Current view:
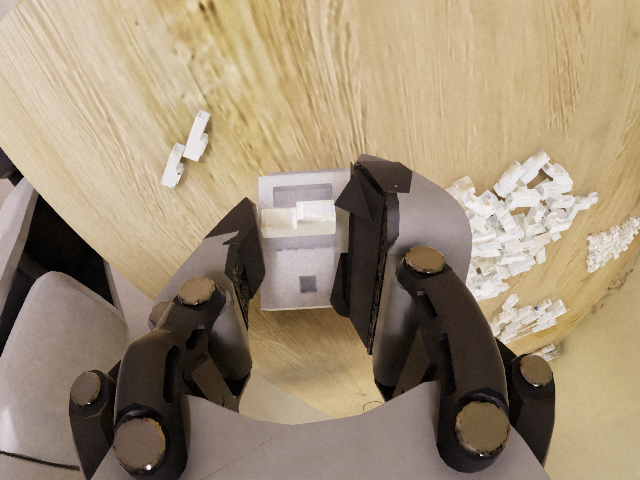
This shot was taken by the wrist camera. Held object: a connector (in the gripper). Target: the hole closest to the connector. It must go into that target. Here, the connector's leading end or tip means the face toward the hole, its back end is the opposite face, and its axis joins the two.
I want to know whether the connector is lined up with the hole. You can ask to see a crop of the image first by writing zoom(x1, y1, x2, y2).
zoom(240, 160, 380, 300)
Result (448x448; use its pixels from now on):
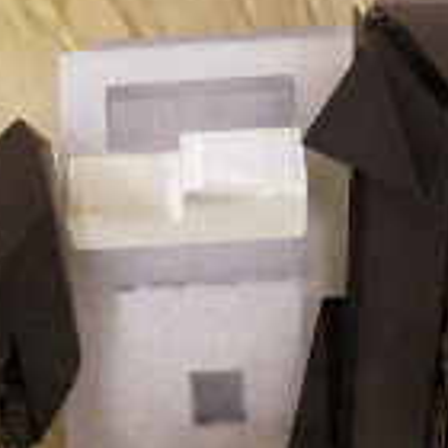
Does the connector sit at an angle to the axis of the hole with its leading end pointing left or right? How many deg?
right, 1.1°
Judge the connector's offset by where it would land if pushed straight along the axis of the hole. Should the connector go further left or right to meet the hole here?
right
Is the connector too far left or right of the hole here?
left
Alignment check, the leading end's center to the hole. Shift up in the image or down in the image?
up
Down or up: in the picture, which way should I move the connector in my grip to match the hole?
up
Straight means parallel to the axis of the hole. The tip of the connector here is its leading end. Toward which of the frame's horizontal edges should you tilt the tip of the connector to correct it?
Toward the top edge
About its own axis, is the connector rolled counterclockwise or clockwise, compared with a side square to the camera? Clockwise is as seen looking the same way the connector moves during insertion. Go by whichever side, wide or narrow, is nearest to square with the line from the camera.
clockwise
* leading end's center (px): (188, 211)
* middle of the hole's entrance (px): (208, 249)
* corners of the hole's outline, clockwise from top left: (108, 220), (304, 207), (310, 278), (110, 291)
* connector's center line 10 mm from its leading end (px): (182, 159)
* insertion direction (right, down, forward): [-0.01, 0.24, 0.97]
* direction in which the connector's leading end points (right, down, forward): [0.01, 0.51, 0.86]
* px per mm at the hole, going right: 7.4
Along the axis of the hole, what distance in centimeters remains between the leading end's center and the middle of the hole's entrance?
Hard to tell from nearly end-on: about 1.7 to 3.2 cm. A side view would settle it.
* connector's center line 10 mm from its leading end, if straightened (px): (183, 184)
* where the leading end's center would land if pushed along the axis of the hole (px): (197, 257)
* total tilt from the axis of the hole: 17.0°
